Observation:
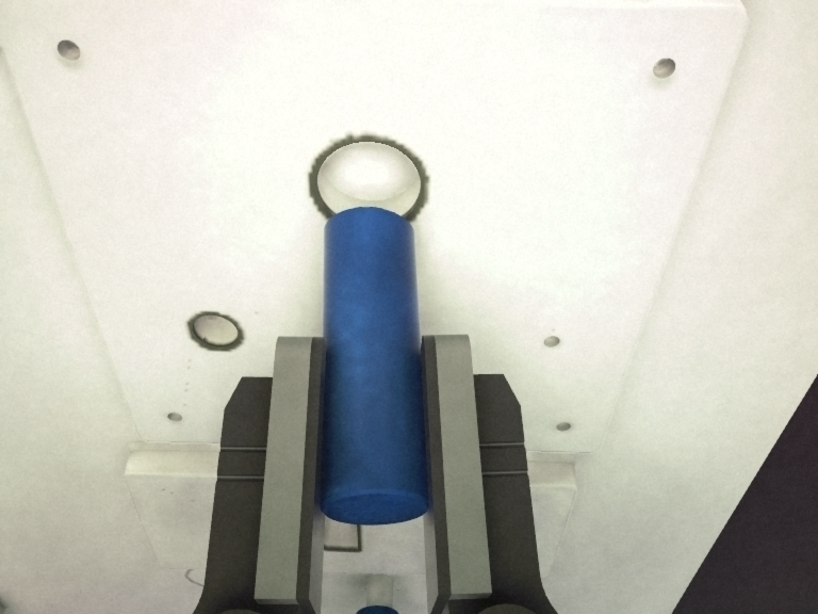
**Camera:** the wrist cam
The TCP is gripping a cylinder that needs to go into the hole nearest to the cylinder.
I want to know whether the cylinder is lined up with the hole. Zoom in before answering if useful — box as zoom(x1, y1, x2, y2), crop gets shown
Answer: zoom(130, 50, 630, 550)
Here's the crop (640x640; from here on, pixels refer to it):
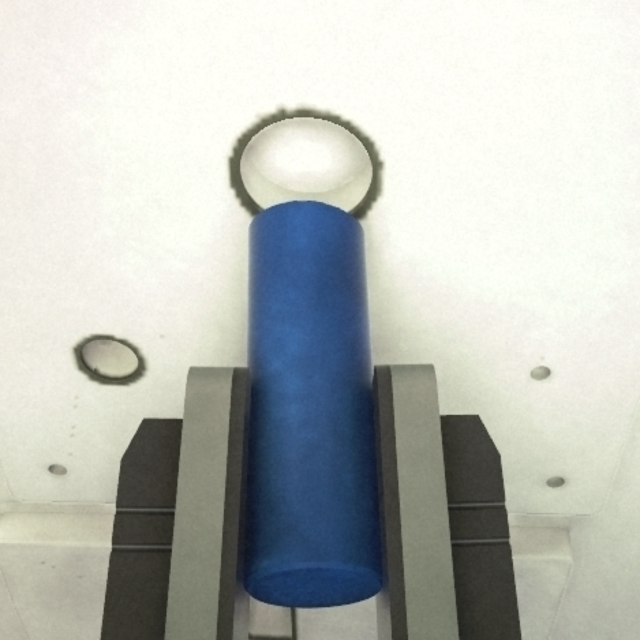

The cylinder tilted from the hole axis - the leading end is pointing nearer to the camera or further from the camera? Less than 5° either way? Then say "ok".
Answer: Nearer

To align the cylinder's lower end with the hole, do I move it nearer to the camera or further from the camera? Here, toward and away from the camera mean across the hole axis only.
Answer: Nearer

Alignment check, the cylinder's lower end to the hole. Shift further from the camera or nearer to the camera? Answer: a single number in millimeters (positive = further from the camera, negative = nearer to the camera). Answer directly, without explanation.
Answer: -6

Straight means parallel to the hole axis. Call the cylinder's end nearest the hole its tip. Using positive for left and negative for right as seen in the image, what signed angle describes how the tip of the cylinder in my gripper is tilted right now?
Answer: 4°

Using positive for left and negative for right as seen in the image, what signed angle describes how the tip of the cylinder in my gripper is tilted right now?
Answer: 4°

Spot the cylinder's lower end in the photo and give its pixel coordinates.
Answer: (306, 231)

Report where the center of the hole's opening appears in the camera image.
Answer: (305, 175)

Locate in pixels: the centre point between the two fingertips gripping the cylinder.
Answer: (312, 451)

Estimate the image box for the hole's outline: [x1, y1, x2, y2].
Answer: [239, 119, 372, 226]

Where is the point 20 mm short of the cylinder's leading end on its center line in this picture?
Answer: (309, 360)

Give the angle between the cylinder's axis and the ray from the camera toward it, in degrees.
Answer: 53

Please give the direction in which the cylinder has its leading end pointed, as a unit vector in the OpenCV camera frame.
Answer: [-0.04, -0.86, 0.52]

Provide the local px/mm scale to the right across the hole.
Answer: 7.4

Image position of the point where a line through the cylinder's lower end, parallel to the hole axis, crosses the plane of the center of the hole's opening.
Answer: (308, 210)

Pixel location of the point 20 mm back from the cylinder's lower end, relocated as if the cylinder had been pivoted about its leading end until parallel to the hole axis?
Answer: (299, 336)

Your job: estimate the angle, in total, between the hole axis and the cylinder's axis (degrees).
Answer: 15
